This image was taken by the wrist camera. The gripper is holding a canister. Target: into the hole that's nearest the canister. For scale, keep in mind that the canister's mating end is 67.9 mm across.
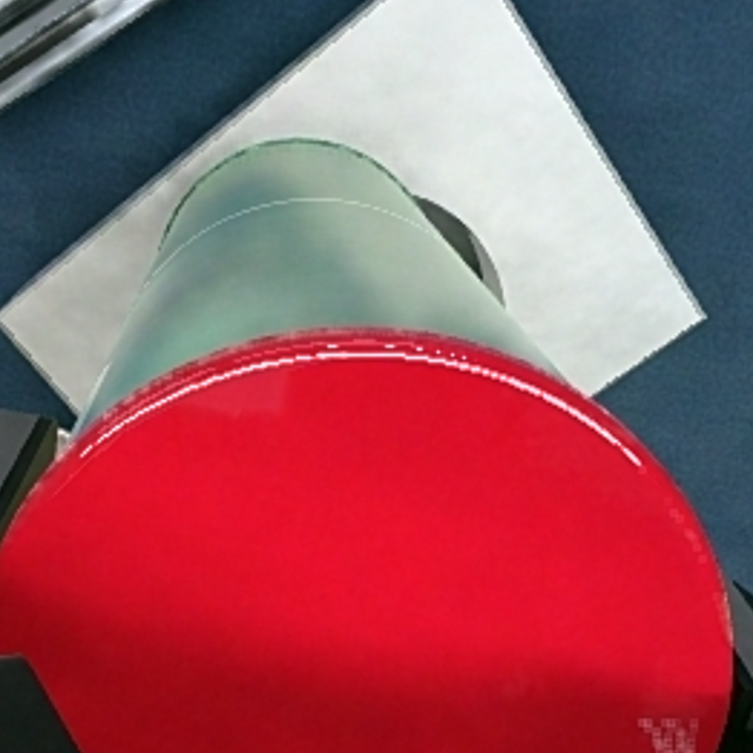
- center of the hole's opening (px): (371, 328)
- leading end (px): (297, 286)
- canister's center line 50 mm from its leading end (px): (303, 334)
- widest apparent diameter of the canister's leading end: 286 px
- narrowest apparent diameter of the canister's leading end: 281 px
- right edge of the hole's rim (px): (505, 328)
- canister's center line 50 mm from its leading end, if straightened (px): (303, 334)
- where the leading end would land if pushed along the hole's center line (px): (295, 274)
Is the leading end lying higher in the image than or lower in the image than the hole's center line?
higher
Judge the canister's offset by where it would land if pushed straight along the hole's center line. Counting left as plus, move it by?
-19.6 mm
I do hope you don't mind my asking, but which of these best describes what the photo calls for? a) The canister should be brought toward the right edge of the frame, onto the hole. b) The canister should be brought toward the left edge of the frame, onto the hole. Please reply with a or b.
a
